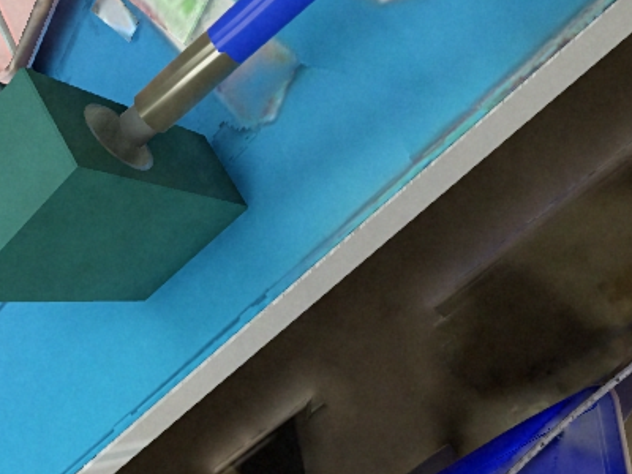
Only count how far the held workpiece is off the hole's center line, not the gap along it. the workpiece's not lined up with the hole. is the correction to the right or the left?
to the left

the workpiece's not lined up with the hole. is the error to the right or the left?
to the right

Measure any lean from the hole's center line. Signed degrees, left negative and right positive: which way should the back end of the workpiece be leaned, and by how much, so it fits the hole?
-4°

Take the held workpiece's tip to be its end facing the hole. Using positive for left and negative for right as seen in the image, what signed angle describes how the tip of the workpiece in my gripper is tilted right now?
4°

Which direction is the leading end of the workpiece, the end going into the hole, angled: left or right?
left

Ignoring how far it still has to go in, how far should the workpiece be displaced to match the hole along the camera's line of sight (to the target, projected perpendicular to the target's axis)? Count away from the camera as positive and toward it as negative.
-2 mm

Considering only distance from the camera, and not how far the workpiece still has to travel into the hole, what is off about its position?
It is too far from the camera

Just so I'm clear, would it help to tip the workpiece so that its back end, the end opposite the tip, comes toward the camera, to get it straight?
No

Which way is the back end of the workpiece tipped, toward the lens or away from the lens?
Toward the lens
